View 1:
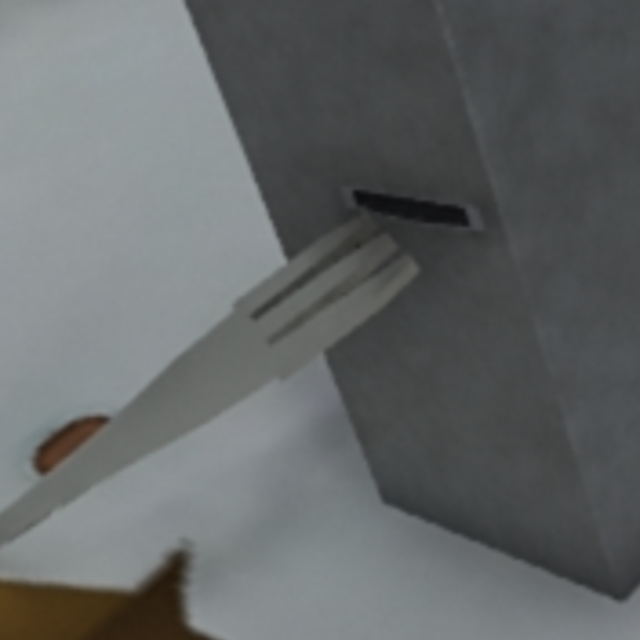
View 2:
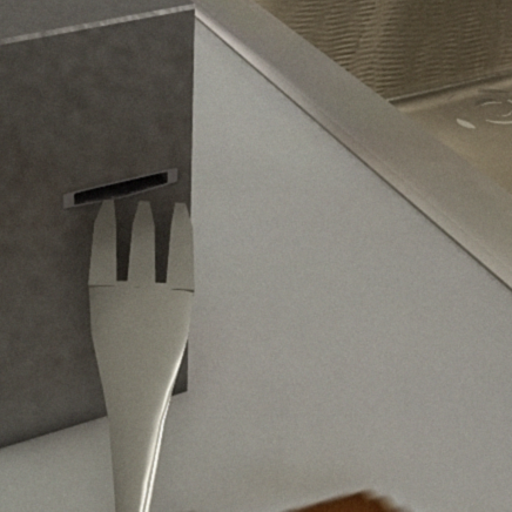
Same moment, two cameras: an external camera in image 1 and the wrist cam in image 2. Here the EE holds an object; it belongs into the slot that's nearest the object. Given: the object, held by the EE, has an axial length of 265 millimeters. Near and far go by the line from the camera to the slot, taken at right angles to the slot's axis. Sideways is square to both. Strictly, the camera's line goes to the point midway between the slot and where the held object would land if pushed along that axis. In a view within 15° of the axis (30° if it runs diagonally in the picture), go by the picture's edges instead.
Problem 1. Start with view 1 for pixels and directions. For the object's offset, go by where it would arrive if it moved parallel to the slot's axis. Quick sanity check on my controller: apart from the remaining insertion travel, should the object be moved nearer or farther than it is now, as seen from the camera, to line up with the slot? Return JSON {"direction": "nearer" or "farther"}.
{"direction": "farther"}
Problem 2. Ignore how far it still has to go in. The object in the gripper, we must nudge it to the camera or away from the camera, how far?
Away from the camera, 1.5 mm.
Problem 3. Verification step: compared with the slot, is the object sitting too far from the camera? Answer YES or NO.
NO
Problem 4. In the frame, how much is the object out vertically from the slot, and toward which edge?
1.3 mm, toward the bottom edge
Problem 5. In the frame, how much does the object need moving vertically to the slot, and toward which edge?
1.3 mm, toward the top edge
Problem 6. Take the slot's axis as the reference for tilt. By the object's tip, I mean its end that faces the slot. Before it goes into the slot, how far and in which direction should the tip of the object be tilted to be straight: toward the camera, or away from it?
27.4° away from the camera
